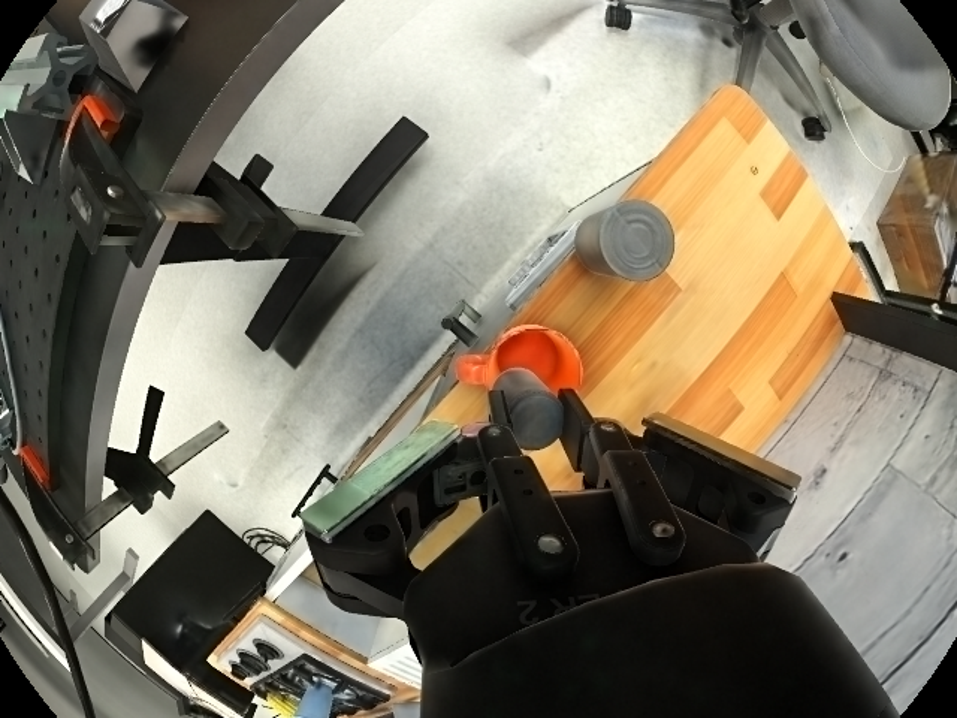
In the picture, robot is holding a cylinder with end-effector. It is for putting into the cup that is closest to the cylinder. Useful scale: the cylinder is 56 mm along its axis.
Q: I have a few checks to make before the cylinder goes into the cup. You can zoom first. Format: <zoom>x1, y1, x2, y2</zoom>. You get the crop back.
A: <zoom>400, 300, 630, 530</zoom>
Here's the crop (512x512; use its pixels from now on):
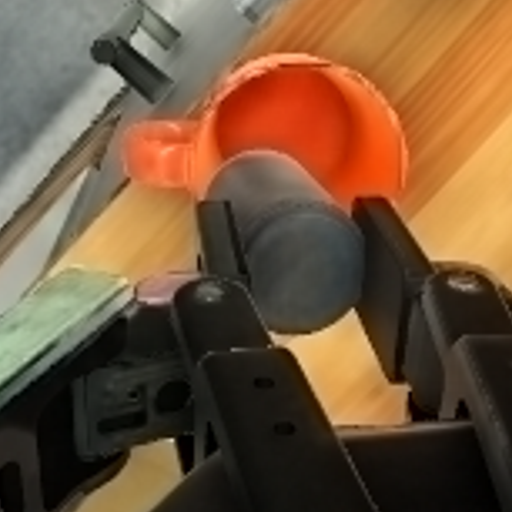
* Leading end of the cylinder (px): (259, 204)
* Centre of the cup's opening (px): (298, 169)
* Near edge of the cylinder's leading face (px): (244, 151)
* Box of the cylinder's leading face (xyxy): [203, 149, 314, 258]
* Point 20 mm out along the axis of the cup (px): (307, 194)
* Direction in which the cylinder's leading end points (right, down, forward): [-0.05, -0.16, 0.99]

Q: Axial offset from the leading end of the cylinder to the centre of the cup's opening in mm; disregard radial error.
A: Hard to tell at this size: probably 0 to 15 mm. A closer look would help.
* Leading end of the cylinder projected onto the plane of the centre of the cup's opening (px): (256, 189)

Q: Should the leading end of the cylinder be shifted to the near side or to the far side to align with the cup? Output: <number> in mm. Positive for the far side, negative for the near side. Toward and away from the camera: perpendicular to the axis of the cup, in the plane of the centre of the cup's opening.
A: -2.2

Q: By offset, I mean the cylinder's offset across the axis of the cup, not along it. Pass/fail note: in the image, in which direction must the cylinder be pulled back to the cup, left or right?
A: Right

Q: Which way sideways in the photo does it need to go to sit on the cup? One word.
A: right

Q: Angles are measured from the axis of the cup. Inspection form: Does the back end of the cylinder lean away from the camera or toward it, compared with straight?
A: The back end leans 4° toward the camera.

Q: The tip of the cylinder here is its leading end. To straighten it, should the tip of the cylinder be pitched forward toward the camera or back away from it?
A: The tip should be pitched forward toward the camera.
